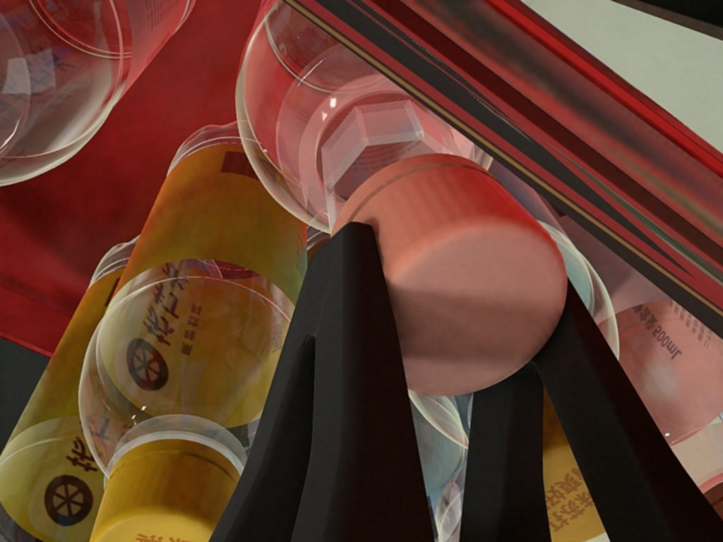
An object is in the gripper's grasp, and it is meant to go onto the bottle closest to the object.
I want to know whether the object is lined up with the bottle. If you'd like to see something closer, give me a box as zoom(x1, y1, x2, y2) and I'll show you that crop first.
zoom(290, 70, 570, 350)
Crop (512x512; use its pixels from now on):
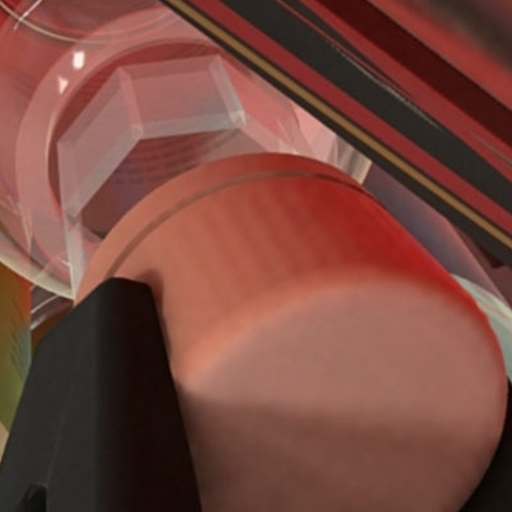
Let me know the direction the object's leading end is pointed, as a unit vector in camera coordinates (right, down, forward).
[-0.28, -0.51, 0.81]
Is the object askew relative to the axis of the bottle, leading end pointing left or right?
left
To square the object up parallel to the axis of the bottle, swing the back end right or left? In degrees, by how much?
left, 11°
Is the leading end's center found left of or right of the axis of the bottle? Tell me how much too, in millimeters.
right, 2 mm
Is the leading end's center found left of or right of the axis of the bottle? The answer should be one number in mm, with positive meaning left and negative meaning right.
-2
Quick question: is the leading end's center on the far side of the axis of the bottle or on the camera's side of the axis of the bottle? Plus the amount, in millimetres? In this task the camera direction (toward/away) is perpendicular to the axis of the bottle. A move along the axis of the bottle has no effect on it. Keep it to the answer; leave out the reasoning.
far side, 5 mm
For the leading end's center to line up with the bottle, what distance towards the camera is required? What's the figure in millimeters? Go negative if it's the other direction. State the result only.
+5
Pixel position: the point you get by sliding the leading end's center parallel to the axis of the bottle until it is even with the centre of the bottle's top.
[231, 290]
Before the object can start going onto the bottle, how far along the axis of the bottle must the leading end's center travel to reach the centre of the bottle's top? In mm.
5 mm
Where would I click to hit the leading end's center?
[239, 315]
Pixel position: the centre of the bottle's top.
[198, 242]
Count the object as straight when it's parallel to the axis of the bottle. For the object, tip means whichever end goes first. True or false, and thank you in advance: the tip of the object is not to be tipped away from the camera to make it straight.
False
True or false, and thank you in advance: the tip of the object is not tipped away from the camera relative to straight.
True
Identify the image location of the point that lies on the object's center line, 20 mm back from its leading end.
[334, 448]
